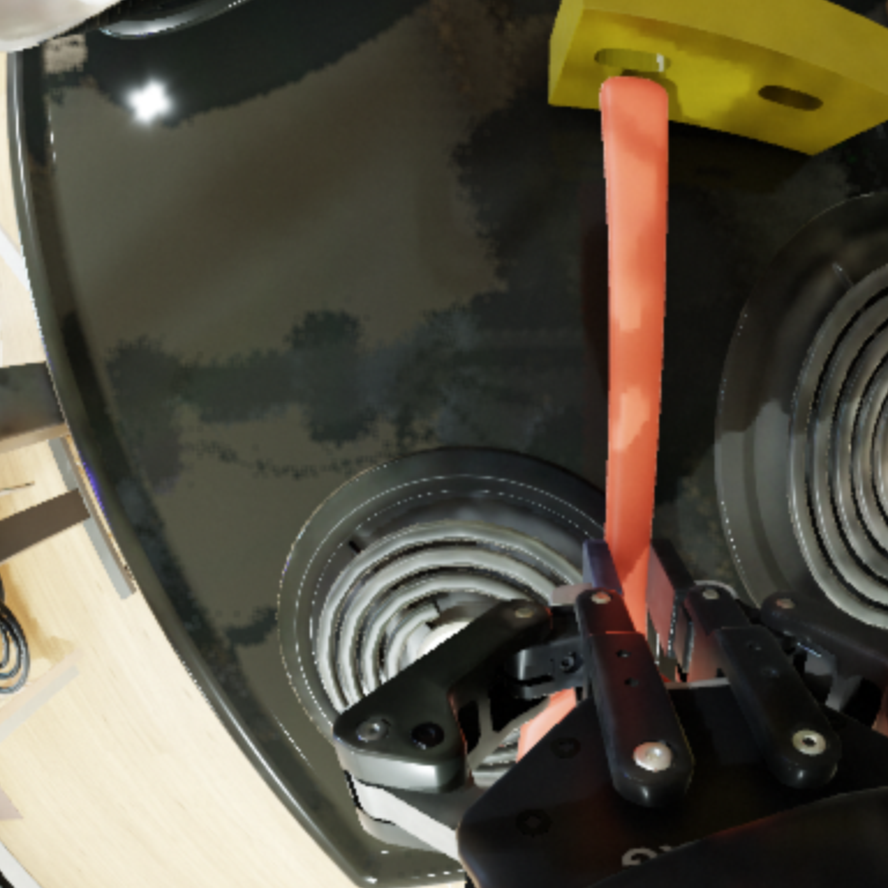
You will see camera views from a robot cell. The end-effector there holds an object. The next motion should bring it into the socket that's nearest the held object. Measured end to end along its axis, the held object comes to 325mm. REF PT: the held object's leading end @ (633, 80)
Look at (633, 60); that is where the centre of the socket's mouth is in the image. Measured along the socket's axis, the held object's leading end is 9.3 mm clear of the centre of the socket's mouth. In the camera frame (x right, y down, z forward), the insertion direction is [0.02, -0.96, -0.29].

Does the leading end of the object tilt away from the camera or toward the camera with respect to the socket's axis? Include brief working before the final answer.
If it were straight, the object would be seen about 60° from end-on
It's seen about 63° from end-on
Its tail end leans 63 - 60 = 3° away from the camera, so its leading end points toward the camera
Answer: toward
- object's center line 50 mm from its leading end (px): (637, 232)
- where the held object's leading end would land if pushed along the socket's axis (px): (632, 56)
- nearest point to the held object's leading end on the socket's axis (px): (634, 83)
